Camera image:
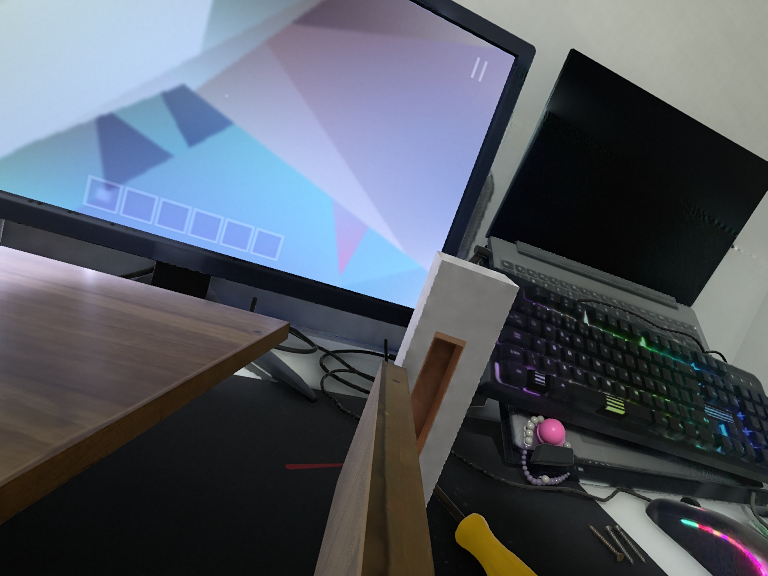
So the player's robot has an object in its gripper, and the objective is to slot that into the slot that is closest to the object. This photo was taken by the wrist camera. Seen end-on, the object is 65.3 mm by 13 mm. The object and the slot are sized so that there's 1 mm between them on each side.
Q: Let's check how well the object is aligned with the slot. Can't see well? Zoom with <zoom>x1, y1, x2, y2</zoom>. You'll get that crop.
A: <zoom>220, 226, 570, 576</zoom>
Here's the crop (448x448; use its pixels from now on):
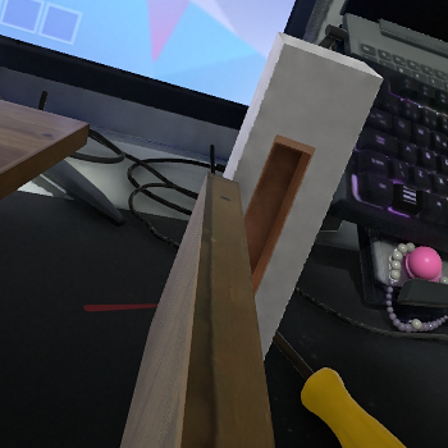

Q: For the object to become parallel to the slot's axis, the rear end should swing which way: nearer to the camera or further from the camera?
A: further

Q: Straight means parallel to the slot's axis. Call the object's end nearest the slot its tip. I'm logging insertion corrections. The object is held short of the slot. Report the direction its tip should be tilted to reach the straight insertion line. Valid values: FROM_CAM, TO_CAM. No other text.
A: TO_CAM

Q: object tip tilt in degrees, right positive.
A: -2

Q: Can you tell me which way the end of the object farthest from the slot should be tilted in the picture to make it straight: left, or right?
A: Left

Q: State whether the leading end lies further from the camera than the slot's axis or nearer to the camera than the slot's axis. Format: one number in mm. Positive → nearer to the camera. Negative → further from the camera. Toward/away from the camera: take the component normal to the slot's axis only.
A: -8.6

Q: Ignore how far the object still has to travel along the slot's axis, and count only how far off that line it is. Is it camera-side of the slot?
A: No.

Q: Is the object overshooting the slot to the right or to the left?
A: left

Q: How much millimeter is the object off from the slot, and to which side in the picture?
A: 26.6 mm to the left
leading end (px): (194, 255)
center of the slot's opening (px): (263, 223)
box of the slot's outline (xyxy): [217, 141, 311, 300]
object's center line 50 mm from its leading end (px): (187, 313)
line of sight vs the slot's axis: 25 degrees
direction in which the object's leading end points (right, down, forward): [0.02, -0.06, 1.00]
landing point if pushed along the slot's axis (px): (196, 239)
